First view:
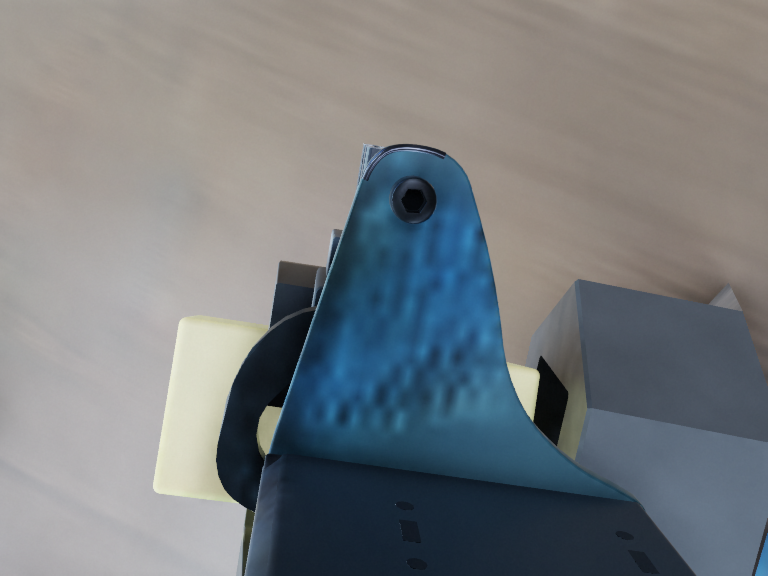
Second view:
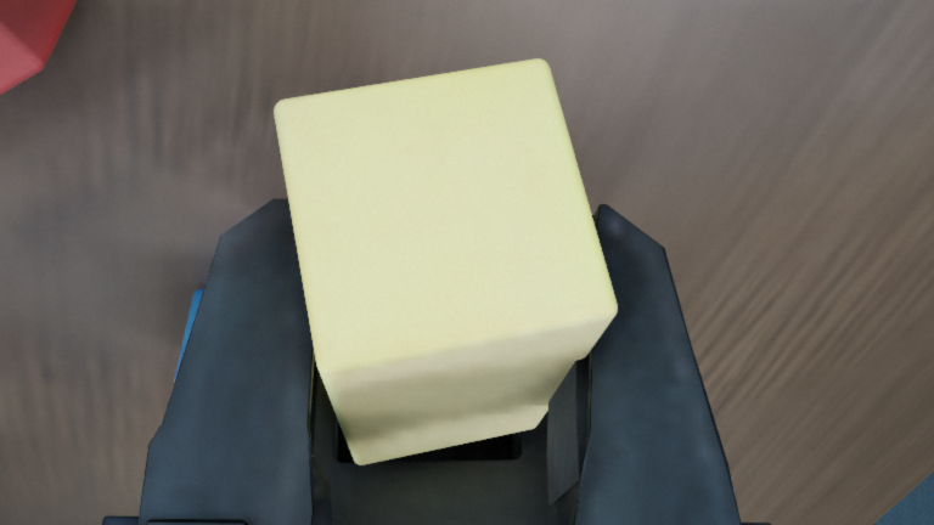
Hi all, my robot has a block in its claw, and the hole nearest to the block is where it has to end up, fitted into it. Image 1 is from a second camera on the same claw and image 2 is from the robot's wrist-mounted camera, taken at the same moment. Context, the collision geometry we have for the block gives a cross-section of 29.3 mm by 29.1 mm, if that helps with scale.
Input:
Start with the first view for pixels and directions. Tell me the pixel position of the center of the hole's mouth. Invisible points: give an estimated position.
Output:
(535, 448)
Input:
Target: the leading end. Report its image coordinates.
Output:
(508, 441)
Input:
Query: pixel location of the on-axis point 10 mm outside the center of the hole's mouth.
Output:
(483, 438)
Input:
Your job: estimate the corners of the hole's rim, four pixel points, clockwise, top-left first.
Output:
(540, 354), (569, 393), (530, 557), (508, 492)
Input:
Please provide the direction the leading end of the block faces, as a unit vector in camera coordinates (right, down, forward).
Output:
[0.98, 0.15, 0.12]
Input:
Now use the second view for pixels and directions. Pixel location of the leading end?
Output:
(429, 357)
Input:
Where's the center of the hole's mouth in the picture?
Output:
(427, 371)
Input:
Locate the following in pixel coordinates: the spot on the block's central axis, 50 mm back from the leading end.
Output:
(437, 244)
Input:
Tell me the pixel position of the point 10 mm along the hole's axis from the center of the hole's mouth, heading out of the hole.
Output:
(429, 349)
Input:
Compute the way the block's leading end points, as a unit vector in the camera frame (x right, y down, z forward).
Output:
[-0.06, 0.34, 0.94]
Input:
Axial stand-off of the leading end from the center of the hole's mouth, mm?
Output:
5.3 mm
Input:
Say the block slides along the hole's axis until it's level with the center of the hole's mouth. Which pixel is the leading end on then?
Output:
(427, 369)
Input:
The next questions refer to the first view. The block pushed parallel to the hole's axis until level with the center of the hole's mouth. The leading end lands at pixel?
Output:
(535, 447)
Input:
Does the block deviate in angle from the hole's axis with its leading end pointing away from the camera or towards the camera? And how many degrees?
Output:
away, 5 deg
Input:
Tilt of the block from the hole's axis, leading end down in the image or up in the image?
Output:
up
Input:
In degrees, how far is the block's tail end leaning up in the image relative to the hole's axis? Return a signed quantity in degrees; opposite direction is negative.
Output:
-3
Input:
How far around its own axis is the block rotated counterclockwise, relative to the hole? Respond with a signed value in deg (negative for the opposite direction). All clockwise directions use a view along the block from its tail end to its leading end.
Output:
11
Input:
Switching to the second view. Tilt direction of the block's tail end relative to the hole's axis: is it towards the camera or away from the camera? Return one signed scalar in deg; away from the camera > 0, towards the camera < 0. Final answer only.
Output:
-6
